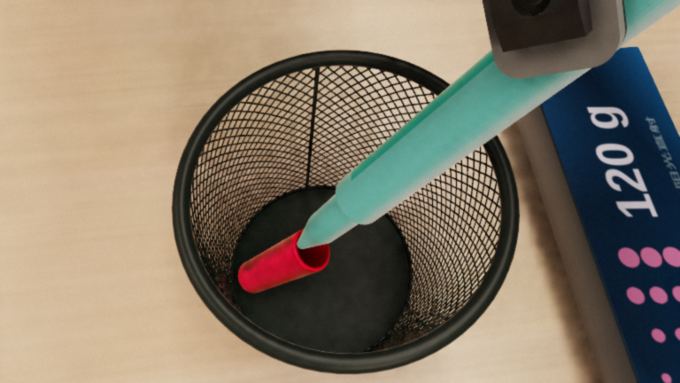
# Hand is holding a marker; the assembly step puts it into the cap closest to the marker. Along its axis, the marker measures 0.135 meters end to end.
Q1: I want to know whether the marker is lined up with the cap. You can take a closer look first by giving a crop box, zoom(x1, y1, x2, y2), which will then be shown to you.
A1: zoom(210, 170, 370, 330)
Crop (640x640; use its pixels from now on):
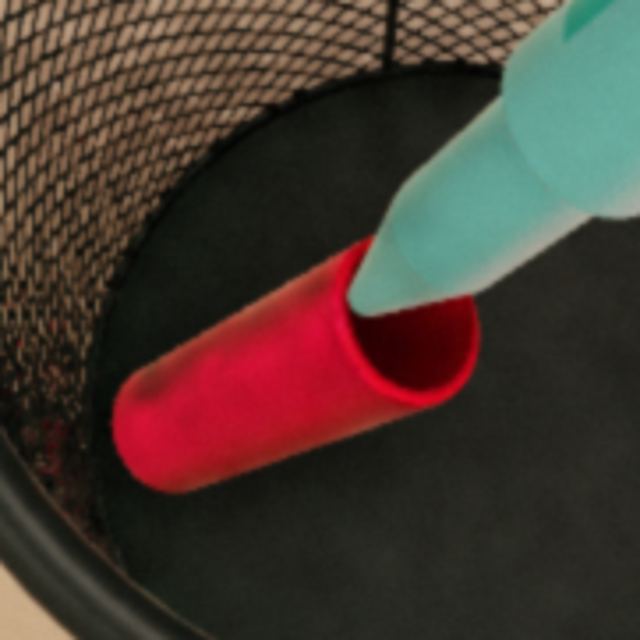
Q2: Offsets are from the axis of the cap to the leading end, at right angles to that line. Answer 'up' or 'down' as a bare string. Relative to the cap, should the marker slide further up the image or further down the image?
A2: down
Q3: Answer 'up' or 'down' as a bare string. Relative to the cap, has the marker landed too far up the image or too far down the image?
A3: up
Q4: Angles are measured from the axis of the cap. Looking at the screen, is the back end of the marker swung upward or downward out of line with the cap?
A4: upward
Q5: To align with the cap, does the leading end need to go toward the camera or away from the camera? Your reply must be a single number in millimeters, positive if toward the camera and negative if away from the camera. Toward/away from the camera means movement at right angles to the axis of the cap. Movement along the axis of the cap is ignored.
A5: -7
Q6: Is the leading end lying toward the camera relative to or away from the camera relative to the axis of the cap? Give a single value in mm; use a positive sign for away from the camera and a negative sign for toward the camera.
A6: -7
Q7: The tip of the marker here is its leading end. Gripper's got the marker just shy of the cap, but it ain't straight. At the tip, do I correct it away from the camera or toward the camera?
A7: Toward
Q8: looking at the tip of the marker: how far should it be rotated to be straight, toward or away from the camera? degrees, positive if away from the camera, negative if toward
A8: -2°
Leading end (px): [361, 301]
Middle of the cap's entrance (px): [411, 316]
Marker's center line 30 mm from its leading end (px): [550, 153]
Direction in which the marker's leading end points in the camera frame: [-0.54, 0.45, 0.71]
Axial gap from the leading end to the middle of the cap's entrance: 4 mm
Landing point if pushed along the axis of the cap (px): [338, 312]
